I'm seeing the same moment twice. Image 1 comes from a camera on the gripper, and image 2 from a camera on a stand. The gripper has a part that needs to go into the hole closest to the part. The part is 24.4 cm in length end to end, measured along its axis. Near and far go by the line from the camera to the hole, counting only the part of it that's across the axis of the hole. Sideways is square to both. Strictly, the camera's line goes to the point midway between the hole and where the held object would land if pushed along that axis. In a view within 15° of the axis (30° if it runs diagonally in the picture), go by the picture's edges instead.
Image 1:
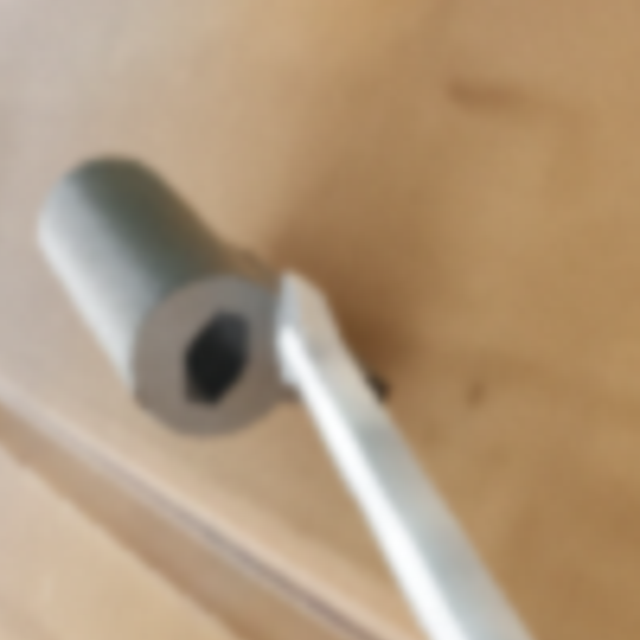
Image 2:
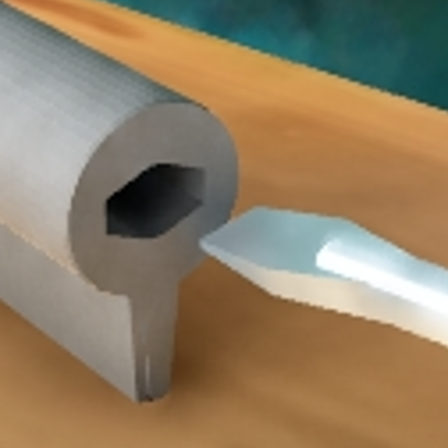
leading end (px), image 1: (283, 303)
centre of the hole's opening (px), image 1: (216, 358)
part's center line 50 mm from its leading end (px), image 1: (374, 459)
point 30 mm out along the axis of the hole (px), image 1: (299, 462)
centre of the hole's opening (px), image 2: (155, 201)
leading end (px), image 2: (229, 227)
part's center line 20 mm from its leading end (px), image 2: (369, 278)
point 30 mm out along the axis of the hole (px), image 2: (373, 334)
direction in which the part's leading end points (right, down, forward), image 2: [-0.44, -0.22, 0.87]
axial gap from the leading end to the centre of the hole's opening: 0.3 mm
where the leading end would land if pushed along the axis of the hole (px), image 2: (227, 226)
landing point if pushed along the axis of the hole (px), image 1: (282, 302)

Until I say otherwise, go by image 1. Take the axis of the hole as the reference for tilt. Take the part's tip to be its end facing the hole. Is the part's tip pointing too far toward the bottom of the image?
Yes

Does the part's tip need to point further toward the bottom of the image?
No

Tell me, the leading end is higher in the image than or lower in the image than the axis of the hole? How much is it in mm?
higher, 6.1 mm

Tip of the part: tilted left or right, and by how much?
Right by 9°

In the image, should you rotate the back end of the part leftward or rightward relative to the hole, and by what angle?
Rightward, 9°

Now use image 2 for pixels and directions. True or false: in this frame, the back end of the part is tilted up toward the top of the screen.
True

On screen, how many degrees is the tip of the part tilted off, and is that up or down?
7°, down
